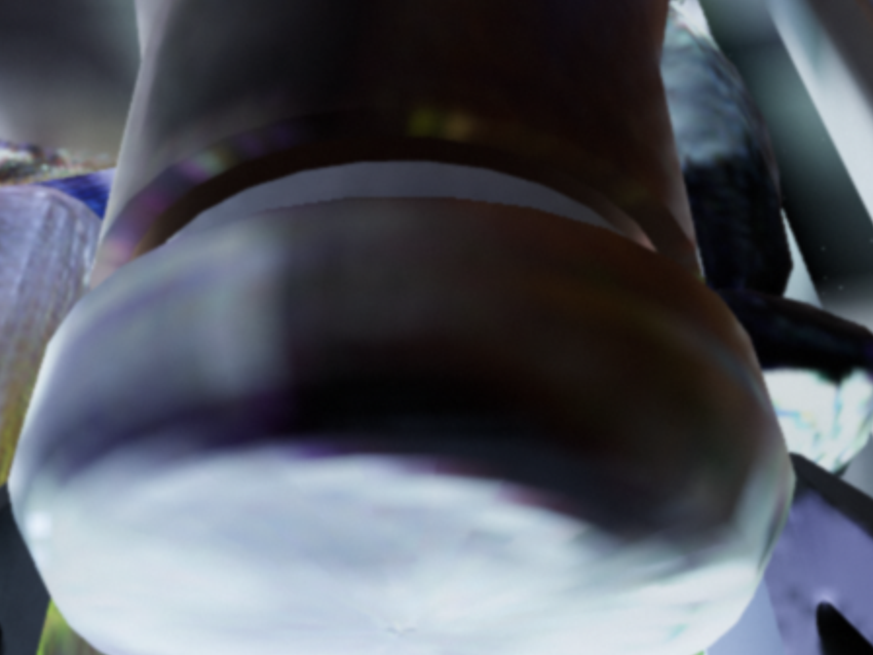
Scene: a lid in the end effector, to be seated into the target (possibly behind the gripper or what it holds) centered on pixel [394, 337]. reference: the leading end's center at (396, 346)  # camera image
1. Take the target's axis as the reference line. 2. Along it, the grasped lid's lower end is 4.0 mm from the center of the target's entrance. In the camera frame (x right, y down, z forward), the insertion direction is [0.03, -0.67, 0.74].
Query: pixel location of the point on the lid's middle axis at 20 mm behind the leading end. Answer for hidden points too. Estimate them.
(398, 498)
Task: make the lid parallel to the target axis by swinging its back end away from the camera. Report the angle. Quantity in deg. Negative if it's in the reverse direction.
-1
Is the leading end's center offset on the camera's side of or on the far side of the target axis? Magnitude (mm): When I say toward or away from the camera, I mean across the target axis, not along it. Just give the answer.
3.6 mm to the camera's side
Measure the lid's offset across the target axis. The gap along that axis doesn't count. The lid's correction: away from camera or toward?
Away from the camera.
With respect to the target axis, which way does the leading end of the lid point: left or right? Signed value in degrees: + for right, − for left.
-1
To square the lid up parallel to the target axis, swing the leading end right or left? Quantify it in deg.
1° right
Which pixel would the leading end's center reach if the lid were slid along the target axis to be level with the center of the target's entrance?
(396, 321)
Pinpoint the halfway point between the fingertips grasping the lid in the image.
(398, 510)
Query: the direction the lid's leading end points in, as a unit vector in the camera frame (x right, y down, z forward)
[0.00, -0.68, 0.73]
